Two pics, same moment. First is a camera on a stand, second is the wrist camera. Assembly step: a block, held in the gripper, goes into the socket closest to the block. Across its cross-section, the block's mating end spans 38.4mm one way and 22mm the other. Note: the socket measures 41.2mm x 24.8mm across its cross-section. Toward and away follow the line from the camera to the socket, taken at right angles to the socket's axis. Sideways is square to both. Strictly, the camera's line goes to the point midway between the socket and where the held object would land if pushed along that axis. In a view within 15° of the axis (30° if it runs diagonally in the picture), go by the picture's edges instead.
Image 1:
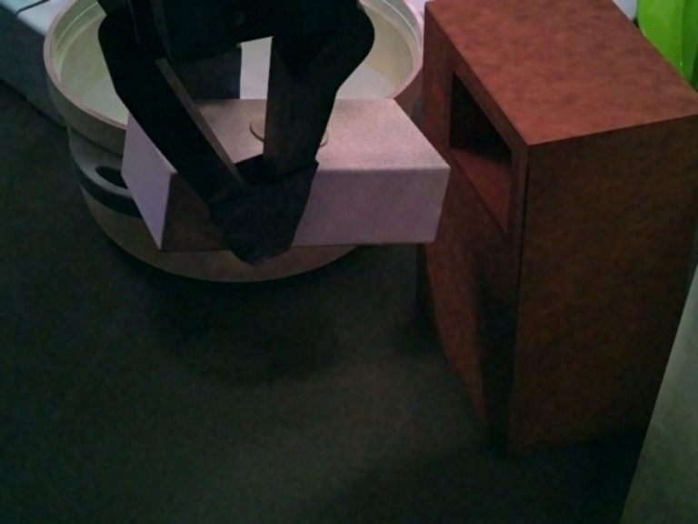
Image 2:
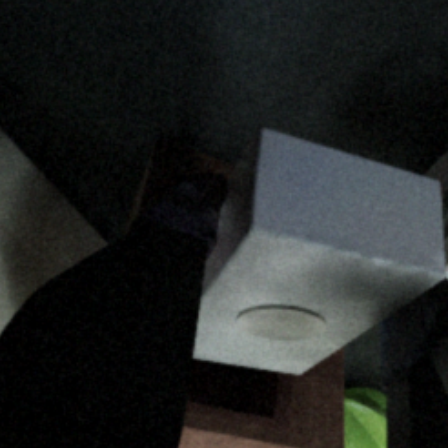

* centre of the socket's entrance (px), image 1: (478, 149)
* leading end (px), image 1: (414, 169)
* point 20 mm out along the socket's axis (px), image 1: (405, 162)
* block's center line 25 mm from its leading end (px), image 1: (324, 171)
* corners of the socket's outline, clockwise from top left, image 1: (452, 68), (512, 151), (506, 233), (448, 147)
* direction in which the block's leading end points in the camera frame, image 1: [0.92, -0.04, 0.39]
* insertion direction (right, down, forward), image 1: [0.95, -0.19, 0.25]
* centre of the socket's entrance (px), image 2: (211, 364)
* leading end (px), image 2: (237, 326)
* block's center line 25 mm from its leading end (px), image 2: (268, 294)
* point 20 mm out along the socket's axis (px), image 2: (235, 331)
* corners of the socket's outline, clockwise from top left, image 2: (147, 310), (279, 344), (275, 419), (130, 389)
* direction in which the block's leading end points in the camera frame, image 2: [-0.43, 0.39, 0.81]
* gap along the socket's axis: 17.1 mm
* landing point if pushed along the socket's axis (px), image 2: (216, 355)
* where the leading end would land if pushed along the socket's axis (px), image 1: (476, 157)
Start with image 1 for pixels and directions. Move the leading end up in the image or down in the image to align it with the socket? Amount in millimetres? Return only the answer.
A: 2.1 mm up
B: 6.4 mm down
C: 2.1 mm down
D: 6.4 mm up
A
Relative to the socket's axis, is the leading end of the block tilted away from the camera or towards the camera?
away
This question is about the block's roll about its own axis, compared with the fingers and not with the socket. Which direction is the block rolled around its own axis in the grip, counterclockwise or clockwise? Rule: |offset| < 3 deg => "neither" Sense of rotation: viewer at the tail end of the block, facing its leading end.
counterclockwise
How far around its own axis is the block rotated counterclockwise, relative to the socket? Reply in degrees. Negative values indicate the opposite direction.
4
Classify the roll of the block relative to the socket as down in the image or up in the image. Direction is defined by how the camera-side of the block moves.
up
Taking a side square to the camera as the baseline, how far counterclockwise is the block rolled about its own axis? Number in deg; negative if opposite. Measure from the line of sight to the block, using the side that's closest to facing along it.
-29
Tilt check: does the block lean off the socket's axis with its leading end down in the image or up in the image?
down
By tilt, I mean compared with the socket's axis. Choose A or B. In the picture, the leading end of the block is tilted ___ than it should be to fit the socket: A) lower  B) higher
A
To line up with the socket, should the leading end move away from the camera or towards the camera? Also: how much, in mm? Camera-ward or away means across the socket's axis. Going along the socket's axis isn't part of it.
3.1 mm towards
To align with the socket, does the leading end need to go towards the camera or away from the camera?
towards
